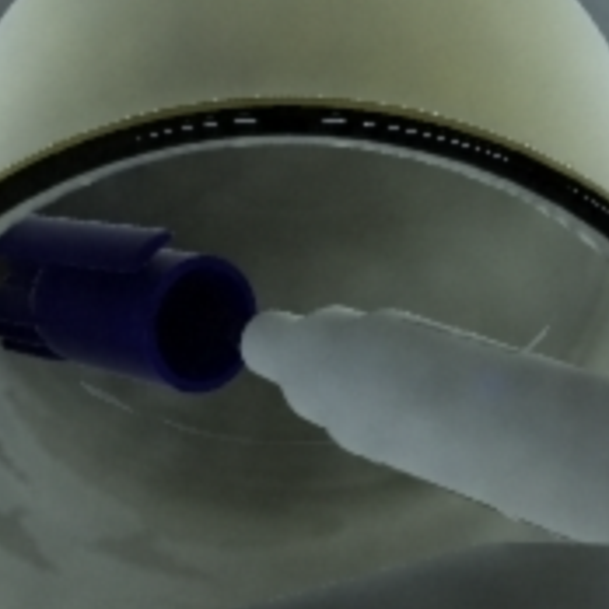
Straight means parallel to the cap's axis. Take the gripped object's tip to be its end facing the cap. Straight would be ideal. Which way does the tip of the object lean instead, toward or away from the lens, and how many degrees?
Away from the lens, 4°
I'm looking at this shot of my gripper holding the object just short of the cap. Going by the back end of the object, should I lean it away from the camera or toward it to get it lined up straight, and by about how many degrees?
Away from the camera, 4°
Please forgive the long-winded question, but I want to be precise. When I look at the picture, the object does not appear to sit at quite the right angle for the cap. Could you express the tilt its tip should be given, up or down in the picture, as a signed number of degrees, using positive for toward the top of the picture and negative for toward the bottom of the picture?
-5°
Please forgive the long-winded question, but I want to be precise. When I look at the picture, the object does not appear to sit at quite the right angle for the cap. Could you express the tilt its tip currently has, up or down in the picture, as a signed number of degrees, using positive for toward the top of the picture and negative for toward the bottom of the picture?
+5°
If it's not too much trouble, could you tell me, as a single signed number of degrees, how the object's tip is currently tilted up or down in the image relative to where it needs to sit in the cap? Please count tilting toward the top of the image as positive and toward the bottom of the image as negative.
+5°
